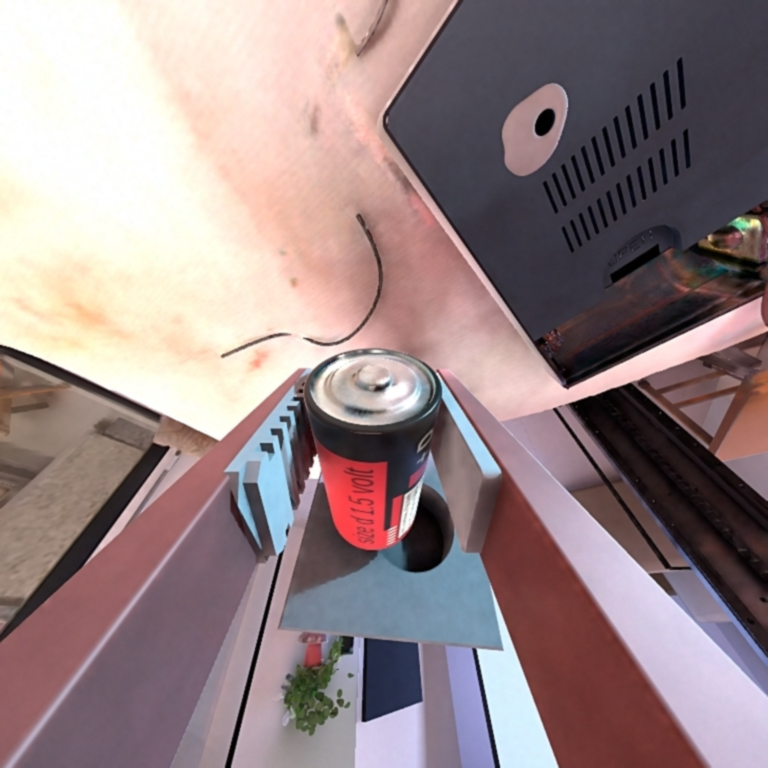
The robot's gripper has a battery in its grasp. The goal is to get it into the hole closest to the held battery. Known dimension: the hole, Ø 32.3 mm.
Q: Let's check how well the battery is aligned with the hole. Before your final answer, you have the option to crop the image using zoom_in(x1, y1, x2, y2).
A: zoom_in(190, 280, 480, 570)
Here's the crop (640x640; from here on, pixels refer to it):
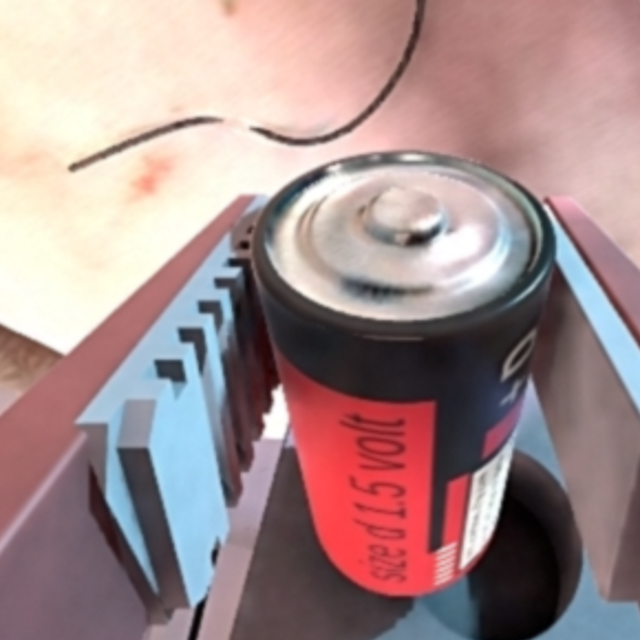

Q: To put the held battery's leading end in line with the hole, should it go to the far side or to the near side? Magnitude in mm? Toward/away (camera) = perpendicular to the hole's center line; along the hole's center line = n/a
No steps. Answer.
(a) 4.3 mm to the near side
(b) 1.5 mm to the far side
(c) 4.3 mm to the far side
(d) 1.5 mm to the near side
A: d

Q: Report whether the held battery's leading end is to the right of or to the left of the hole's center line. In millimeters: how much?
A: Left, 15.3 mm

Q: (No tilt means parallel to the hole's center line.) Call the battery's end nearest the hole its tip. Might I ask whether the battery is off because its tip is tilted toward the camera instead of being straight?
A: Yes
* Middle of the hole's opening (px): (491, 531)
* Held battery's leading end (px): (406, 490)
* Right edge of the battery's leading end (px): (498, 503)
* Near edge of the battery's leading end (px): (389, 596)
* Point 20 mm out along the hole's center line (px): (502, 487)
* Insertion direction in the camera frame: [-0.01, 0.73, 0.68]
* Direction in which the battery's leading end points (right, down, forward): [-0.02, 0.80, 0.60]
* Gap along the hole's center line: 9.5 mm
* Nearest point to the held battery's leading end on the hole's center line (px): (496, 512)
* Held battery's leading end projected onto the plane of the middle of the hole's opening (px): (407, 510)
